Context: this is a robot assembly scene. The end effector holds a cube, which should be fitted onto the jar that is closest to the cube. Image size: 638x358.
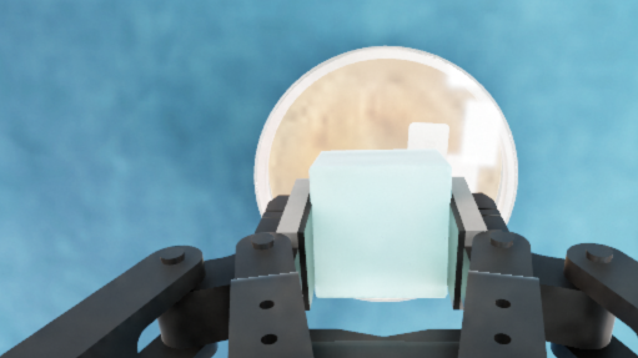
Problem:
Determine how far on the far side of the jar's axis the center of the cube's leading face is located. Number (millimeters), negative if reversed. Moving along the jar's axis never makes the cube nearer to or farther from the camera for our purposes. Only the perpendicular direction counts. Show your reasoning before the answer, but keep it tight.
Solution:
Leading end at (379, 206), jar at (384, 184)
Gap along the axis ≈ 11.9 mm
Pushed straight on, it lands at (379, 196)
Its miss has a component of 11.2 px farther from the camera
Scale that way ≈ 2.87 px/mm
Offset = 11.2 / 2.87 = 3.9 mm
So: 3.9

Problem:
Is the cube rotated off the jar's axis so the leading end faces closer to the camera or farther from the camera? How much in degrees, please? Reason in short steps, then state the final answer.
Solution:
If it were straight, the cube would be seen about 17° from end-on
It's seen about 14° from end-on
Its tail end leans 17 - 14 = 3° closer to the camera, so its leading end points farther from the camera
So: farther, 3°

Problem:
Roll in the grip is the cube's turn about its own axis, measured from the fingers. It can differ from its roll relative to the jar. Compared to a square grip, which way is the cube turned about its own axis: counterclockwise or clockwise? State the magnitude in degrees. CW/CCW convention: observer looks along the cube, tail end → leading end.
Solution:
0°
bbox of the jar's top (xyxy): [254, 46, 518, 303]
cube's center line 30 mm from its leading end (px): (380, 233)
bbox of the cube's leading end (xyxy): [320, 148, 438, 261]
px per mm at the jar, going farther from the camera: 2.9
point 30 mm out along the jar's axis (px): (385, 212)
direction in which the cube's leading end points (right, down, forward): [0.04, -0.26, 0.97]
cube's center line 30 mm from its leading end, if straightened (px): (380, 240)
